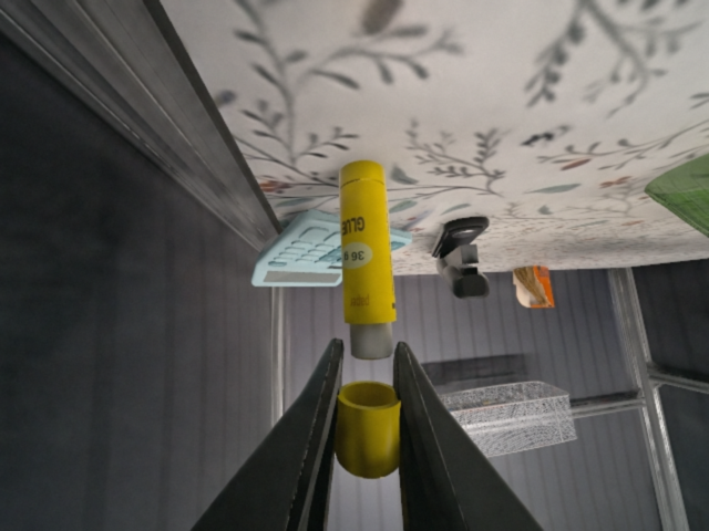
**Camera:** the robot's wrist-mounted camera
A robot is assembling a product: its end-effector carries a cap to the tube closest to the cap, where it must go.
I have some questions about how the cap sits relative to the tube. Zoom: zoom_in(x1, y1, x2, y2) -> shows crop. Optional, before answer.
zoom_in(290, 300, 470, 480)
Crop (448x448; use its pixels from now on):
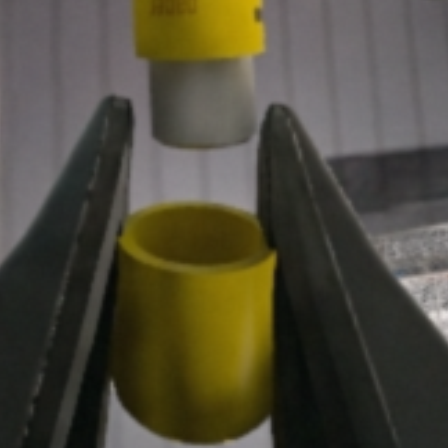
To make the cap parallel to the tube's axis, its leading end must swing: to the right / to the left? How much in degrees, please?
4° left
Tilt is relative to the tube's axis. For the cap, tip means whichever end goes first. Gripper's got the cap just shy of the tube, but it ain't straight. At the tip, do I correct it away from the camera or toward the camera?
Away
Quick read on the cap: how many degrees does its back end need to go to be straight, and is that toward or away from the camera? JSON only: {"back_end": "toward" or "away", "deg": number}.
{"back_end": "toward", "deg": 2}
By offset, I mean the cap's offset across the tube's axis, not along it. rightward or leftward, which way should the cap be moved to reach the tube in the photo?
rightward
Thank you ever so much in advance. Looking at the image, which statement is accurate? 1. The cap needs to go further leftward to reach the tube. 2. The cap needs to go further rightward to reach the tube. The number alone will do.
2
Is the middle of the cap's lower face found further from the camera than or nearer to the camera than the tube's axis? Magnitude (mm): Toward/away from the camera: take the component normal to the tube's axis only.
12.5 mm nearer
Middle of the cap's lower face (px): [196, 232]
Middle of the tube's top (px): [204, 137]
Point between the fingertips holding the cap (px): [198, 132]
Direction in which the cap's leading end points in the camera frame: [0.02, -0.99, 0.11]
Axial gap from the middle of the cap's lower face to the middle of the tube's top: 11.8 mm
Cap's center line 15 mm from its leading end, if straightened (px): [202, 334]
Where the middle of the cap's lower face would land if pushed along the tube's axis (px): [192, 156]
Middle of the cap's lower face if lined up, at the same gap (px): [208, 204]
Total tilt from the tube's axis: 4°
